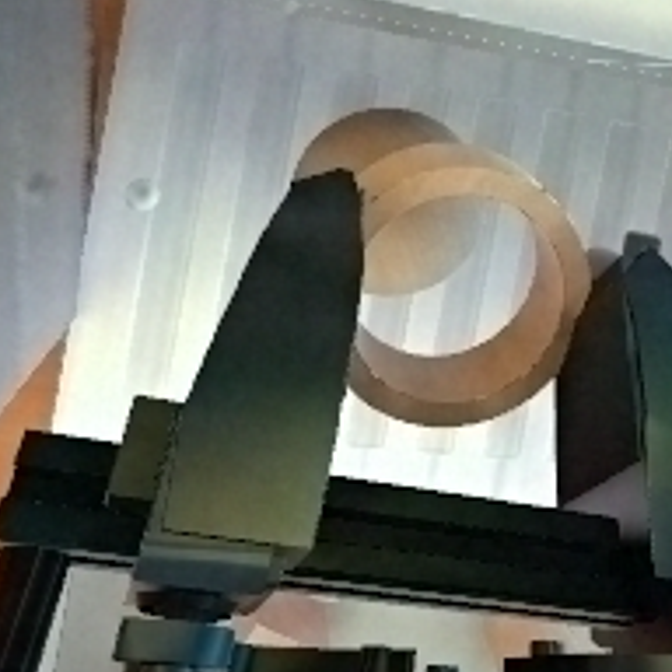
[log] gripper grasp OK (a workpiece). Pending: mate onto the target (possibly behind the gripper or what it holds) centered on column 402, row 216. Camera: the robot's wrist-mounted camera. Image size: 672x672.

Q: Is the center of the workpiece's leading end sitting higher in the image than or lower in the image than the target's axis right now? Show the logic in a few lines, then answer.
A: Leading end at (441, 263), target at (402, 216)
Gap along the axis ≈ 28.1 mm
Pushed straight on, it lands at (411, 229)
Its miss has a component of 13.0 px down in the image
Scale that way ≈ 5.09 px/mm
Offset = 13.0 / 5.09 = 2.6 mm
So: Lower

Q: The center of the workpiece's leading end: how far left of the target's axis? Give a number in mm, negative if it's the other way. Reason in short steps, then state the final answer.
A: Leading end at (441, 263), target at (402, 216)
Gap along the axis ≈ 28.1 mm
Pushed straight on, it lands at (411, 229)
Its miss has a component of 8.9 px right
Scale that way ≈ 5.1 px/mm
Offset = 8.9 / 5.1 = 1.7 mm
So: -1.7
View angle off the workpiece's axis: 23°
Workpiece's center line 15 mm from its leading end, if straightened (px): (461, 288)
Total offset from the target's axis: 3.1 mm
